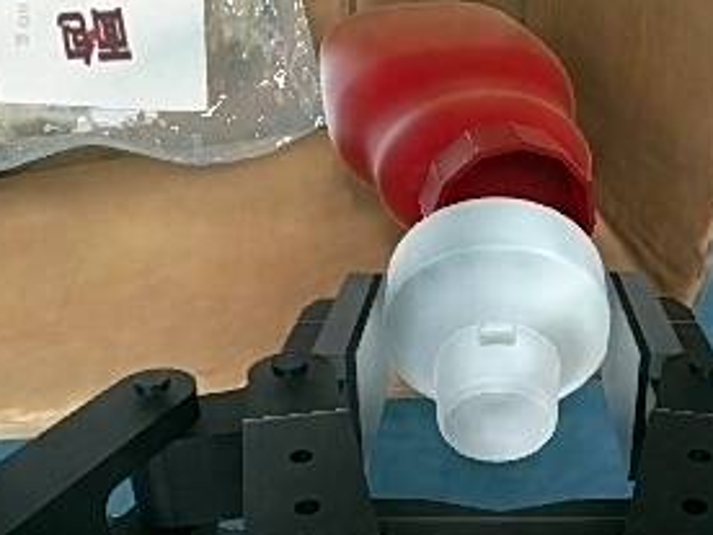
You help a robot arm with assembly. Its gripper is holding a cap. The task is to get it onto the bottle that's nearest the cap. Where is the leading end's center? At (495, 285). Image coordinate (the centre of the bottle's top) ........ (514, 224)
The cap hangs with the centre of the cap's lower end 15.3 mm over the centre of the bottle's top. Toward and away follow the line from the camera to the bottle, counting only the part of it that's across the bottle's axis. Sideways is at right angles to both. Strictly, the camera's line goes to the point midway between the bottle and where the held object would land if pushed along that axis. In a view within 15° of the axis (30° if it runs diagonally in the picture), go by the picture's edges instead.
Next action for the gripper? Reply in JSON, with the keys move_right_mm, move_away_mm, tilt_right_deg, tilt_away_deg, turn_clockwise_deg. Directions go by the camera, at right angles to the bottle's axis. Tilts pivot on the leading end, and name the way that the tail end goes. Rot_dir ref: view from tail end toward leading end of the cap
{"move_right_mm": 8.6, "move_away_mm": -1.7, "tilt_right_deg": 15, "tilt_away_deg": -5, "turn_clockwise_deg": 0}
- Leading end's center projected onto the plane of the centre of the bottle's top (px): (480, 249)
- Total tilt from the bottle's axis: 15.7 degrees
